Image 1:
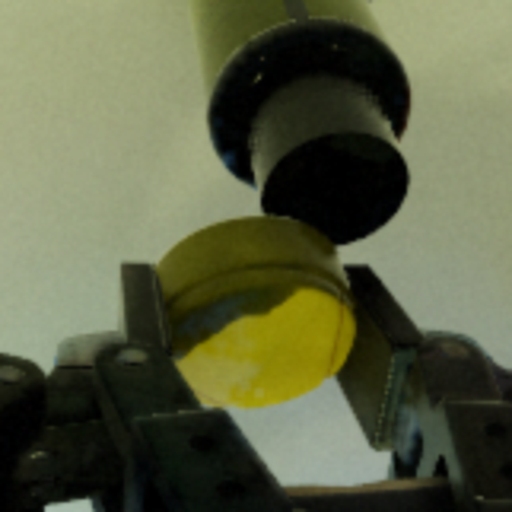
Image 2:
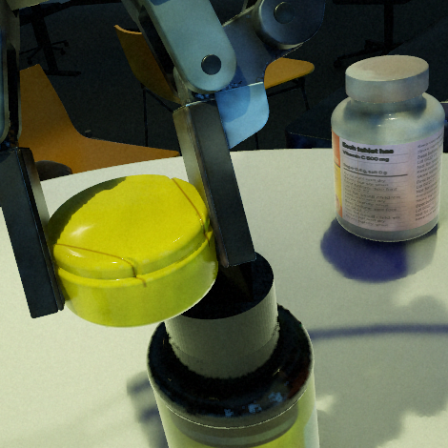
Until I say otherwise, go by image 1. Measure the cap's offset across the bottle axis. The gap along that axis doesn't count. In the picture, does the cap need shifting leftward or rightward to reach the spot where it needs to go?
It needs shifting rightward.
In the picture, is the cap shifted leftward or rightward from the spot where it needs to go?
It's shifted leftward.
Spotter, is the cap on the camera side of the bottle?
No
